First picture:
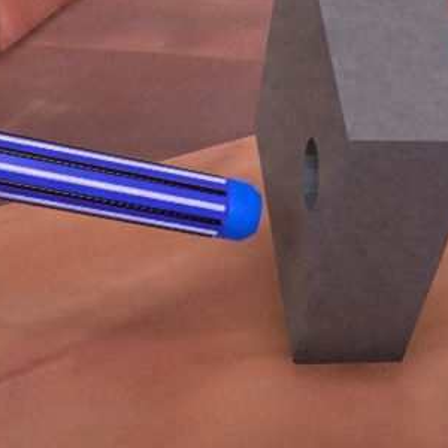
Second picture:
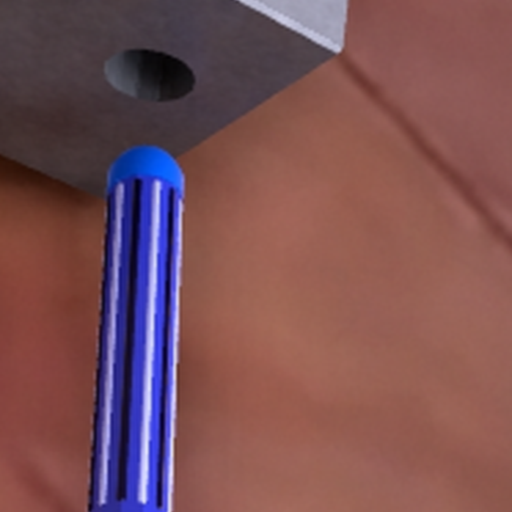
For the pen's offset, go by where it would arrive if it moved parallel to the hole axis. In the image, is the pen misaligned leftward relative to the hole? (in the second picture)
No

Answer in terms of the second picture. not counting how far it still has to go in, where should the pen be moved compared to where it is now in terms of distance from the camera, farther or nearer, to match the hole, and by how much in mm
nearer, 4 mm

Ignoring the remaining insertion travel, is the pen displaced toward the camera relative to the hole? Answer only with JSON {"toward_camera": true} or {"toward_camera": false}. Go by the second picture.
{"toward_camera": false}

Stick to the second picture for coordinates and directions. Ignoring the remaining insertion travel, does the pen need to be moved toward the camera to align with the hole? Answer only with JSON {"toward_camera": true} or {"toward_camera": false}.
{"toward_camera": true}

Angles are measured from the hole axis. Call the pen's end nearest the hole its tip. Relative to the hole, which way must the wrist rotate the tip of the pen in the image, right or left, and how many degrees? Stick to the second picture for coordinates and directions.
Right, 4 degrees

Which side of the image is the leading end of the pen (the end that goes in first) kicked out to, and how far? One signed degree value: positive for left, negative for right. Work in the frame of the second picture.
4°

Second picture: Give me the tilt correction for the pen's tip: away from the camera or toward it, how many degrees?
Toward the camera, 12°

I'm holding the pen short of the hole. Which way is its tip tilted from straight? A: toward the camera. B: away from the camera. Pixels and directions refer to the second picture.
B
